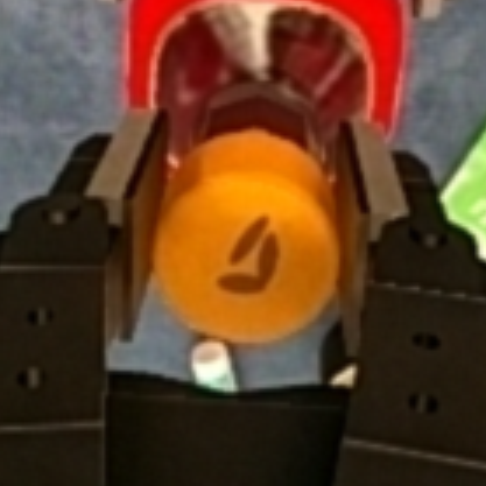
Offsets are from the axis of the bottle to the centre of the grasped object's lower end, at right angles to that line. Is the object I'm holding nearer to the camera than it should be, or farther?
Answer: It's farther than it should be.
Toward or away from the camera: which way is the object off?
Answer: Away from the camera
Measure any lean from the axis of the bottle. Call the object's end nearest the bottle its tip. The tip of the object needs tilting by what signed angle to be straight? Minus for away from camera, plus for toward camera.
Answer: +6°
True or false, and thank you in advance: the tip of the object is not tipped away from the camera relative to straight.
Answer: False
